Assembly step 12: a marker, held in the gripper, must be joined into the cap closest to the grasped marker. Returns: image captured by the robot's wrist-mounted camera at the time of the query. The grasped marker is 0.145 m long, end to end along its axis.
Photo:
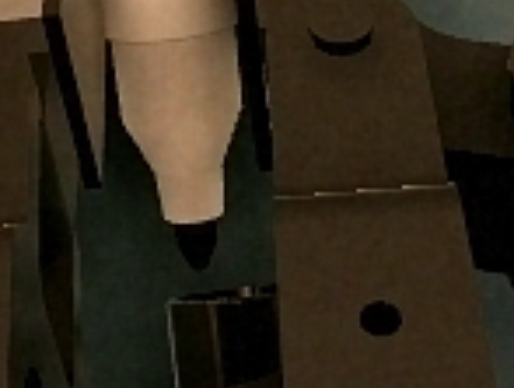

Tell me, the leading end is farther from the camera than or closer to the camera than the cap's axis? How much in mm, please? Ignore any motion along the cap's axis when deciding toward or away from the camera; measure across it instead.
Hard to tell from this view: somewhere between 7.0 mm closer and 12.0 mm farther. I'd look again from closer, or from another side.
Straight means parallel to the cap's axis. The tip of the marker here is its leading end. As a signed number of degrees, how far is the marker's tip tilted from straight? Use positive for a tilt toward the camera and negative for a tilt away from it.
-16°
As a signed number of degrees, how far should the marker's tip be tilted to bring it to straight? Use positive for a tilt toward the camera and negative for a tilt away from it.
+16°
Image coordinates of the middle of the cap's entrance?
x=237, y=292
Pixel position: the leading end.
x=200, y=268
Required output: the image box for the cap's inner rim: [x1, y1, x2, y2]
[174, 283, 300, 302]
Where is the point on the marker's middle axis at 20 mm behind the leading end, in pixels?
x=178, y=85
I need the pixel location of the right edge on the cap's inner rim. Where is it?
x=301, y=285
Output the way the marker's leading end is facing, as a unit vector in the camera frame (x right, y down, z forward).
[0.12, 0.99, 0.09]
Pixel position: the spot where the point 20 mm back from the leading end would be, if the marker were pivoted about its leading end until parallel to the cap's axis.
x=177, y=82
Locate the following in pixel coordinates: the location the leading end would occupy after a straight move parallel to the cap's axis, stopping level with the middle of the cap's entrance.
x=202, y=292
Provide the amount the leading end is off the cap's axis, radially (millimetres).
7.7 mm
